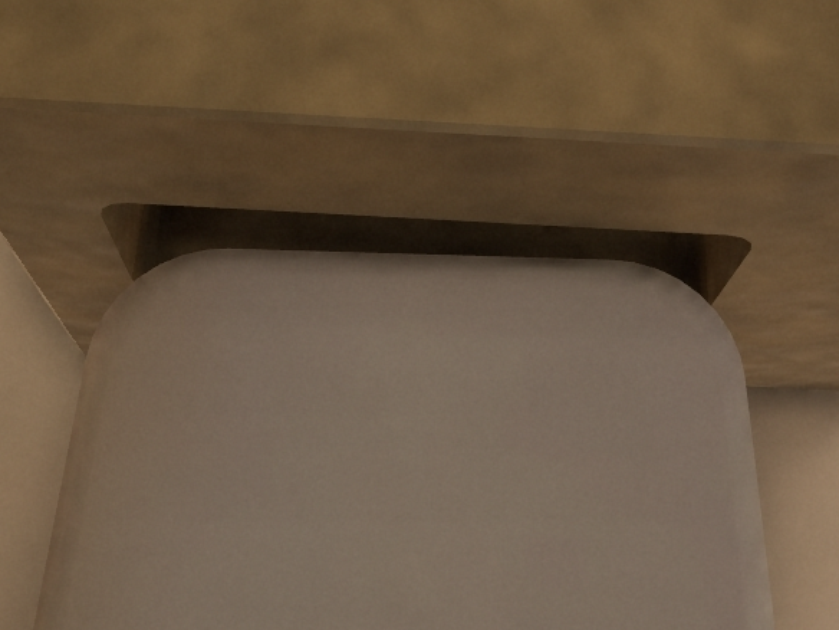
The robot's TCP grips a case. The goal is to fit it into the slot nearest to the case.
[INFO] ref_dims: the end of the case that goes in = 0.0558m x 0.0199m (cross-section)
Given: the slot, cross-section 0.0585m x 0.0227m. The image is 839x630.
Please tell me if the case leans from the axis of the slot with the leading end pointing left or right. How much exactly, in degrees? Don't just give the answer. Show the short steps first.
Leading end at (421, 293)
20 mm back along its center line: (413, 507)
If it were straight, that would be at (410, 514)
The difference has a component of 2.7 px right
At about 11.66 px/mm, that's 2.7 / 11.66 = 0.2 mm
Its back end leans asin(0.2 / 20) = 1° that way, so its leading end points left
Final answer: 1 degree left
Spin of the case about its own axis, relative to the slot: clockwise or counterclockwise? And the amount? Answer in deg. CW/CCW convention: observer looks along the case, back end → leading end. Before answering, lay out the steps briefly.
Across its leading end, its midline runs from (180, 286) to (659, 300)
Matched to the slot, that would run from (179, 283) to (658, 303)
So it's rolled about 2° counterclockwise
Final answer: 2 degrees counterclockwise
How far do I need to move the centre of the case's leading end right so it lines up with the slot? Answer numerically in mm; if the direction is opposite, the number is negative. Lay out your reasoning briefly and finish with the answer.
Leading end at (421, 293), slot at (425, 264)
Gap along the axis ≈ 3.1 mm
Pushed straight in, it lands at (422, 262)
Its miss has a component of 3.3 px left
Scale that way ≈ 10.49 px/mm
Offset = 3.3 / 10.49 = 0.3 mm
Final answer: +0.3
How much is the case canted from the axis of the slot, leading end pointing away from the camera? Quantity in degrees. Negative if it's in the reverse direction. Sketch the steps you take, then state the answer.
Leading end at (421, 293)
20 mm back along its center line: (413, 507)
If it were straight, that would be at (410, 514)
The difference has a component of 5.1 px toward the camera
At about 2.17 px/mm, that's 5.1 / 2.17 = 2.4 mm
Its back end leans asin(2.4 / 20) = 7° that way, so its leading end points away from the camera
Final answer: +7
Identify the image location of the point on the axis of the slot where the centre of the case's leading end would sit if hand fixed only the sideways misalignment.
(424, 296)
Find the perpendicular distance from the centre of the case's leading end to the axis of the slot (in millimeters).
0.7
